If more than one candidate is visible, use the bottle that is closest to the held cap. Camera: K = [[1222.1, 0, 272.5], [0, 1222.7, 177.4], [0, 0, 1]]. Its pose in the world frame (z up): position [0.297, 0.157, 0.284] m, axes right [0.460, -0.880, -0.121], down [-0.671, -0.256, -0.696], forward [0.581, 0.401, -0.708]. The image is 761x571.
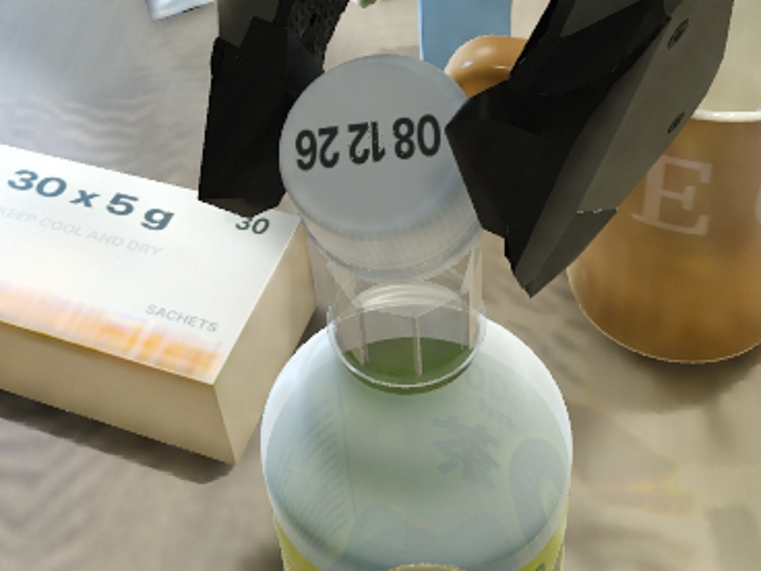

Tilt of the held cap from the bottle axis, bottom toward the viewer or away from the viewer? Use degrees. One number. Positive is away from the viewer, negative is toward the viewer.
22.1

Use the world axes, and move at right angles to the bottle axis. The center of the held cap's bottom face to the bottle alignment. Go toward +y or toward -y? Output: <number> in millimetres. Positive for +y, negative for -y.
-0.5

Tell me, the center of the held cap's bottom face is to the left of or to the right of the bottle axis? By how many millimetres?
Left, 0.2 mm

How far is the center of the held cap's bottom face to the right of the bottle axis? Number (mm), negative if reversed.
-0.2

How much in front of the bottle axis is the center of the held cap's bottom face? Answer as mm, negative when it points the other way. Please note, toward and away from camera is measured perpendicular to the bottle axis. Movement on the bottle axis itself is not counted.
-0.6

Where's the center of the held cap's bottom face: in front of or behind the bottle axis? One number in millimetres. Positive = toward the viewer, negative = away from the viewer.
-0.6

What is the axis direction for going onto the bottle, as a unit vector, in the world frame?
[0.00, 0.00, -1.00]

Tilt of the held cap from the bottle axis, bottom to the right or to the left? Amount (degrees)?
Right, 7.8 degrees

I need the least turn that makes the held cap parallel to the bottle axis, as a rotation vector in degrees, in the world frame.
[-3, 23, 0]

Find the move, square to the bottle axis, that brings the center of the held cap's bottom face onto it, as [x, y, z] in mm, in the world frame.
[-0.5, -0.5, 0.0]

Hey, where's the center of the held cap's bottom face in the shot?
(397, 191)

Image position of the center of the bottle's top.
(403, 256)

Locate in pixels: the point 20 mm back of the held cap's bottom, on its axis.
(375, 144)

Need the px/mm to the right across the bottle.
5.9

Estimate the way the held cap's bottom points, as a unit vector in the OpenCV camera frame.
[0.25, 0.36, 0.90]

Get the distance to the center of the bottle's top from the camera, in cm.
21.2 cm

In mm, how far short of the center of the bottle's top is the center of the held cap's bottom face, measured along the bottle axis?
15.4 mm

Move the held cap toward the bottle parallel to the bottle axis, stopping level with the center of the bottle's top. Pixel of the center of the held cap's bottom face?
(401, 253)

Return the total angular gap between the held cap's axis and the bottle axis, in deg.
23.4 degrees

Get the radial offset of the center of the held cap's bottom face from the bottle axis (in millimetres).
0.7 mm
